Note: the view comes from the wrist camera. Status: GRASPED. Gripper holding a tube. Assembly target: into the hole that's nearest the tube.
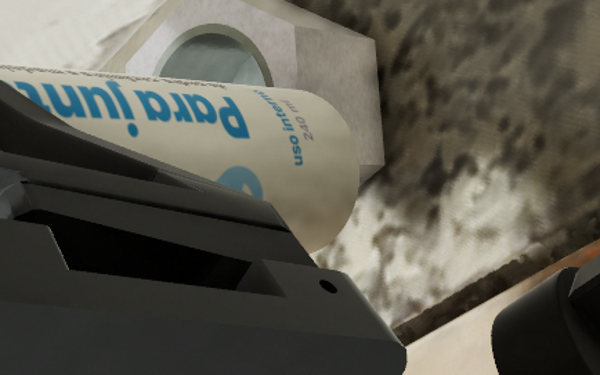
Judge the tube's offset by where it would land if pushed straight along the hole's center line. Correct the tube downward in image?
No
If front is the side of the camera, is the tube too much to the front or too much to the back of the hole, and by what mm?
Too much to the front, 43 mm.
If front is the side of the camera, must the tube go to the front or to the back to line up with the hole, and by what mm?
To the back, 43 mm.
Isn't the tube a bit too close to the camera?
Yes
